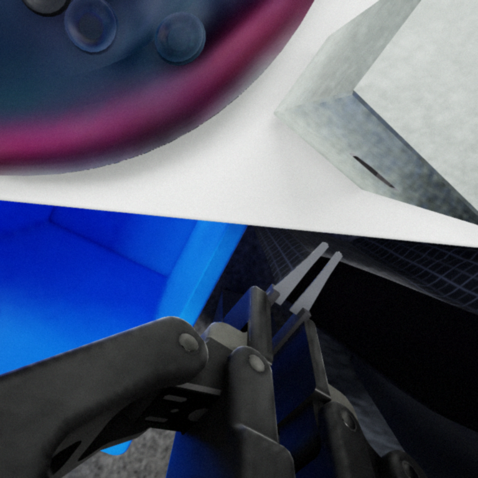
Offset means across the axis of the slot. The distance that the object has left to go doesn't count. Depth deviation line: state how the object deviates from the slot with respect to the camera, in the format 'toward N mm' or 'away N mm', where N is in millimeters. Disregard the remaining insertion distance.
away 2.4 mm

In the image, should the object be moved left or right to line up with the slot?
Left

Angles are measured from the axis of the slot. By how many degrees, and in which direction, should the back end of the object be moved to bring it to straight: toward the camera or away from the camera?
4°, toward the camera
